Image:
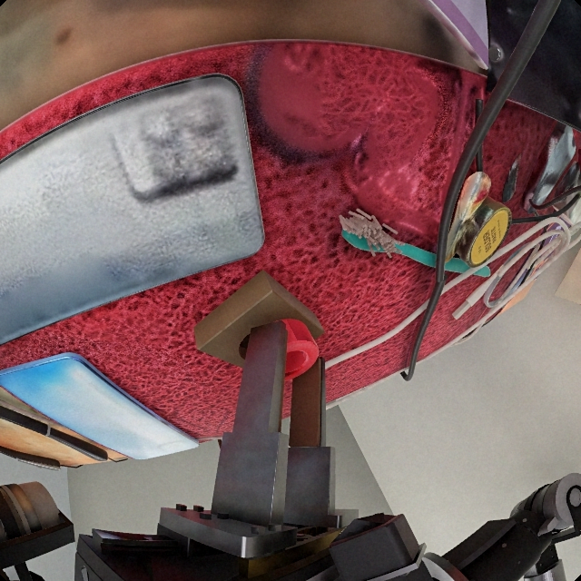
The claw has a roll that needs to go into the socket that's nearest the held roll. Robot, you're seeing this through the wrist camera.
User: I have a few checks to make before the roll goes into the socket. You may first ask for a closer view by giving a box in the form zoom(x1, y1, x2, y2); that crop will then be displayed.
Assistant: zoom(200, 270, 340, 410)
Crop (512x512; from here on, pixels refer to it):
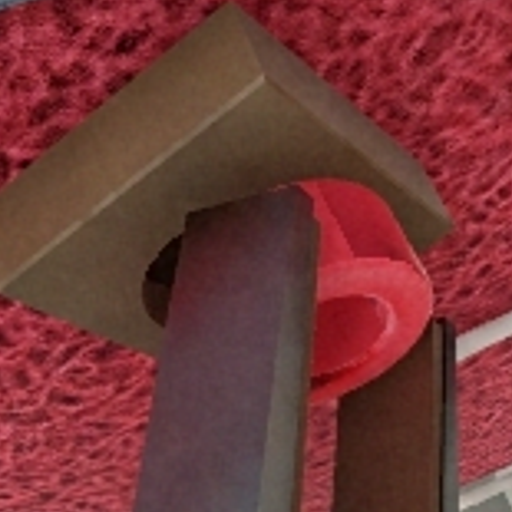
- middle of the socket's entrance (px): [249, 273]
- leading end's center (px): [288, 256]
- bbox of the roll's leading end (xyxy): [181, 175, 389, 327]
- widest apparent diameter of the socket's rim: 221 px
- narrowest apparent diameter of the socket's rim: 123 px
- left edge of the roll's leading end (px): [186, 299]
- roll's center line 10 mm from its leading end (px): [313, 310]
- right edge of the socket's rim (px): [352, 232]
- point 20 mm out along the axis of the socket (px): [295, 390]
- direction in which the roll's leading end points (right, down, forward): [-0.36, -0.61, 0.71]
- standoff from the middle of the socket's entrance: 0.1 cm
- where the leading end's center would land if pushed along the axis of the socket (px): [285, 248]
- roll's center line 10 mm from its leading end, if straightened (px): [312, 313]

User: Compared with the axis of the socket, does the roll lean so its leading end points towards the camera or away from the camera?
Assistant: away

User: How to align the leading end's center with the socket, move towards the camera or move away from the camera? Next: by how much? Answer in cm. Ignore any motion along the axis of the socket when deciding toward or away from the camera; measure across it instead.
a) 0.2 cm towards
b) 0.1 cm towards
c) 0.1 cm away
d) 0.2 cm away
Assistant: d
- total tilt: 4°
